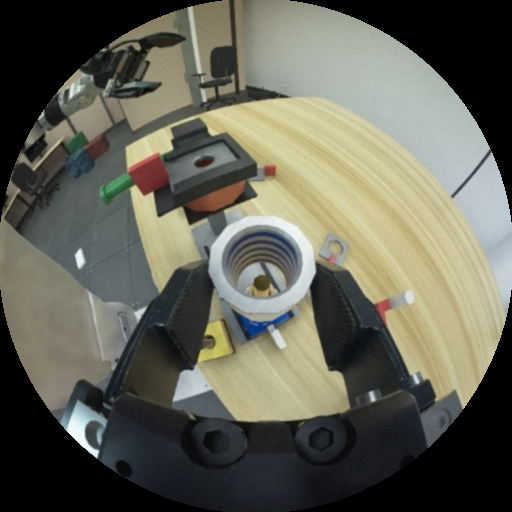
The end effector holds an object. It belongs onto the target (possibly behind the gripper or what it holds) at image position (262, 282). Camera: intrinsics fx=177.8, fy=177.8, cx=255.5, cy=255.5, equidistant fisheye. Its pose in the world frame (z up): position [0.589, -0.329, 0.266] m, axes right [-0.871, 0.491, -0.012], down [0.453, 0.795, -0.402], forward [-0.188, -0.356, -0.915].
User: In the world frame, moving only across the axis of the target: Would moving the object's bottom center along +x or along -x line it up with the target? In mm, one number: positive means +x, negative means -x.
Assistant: -1.5

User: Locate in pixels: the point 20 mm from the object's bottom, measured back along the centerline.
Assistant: (262, 276)

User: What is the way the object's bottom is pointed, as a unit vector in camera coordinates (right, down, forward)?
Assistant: [0.03, 0.41, 0.91]

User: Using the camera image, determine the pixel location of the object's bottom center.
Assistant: (261, 285)

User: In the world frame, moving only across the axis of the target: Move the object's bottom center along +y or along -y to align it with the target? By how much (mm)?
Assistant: 2.2 mm -y

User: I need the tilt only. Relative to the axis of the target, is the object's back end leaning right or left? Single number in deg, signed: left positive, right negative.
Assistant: 1.0

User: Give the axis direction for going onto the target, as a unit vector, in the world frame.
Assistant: [0.00, 0.00, -1.00]

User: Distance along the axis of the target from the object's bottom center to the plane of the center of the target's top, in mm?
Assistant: Can't tell exactly at this size: roughly 0 to 12 mm. A closer look would settle it.

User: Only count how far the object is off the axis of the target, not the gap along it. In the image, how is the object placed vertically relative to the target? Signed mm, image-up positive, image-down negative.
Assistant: -2.7 mm

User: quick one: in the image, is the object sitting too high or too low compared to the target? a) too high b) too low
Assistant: b

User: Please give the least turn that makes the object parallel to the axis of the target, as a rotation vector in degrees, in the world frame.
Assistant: [-1, 0, 0]

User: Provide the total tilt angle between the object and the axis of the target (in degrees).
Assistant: 1.2
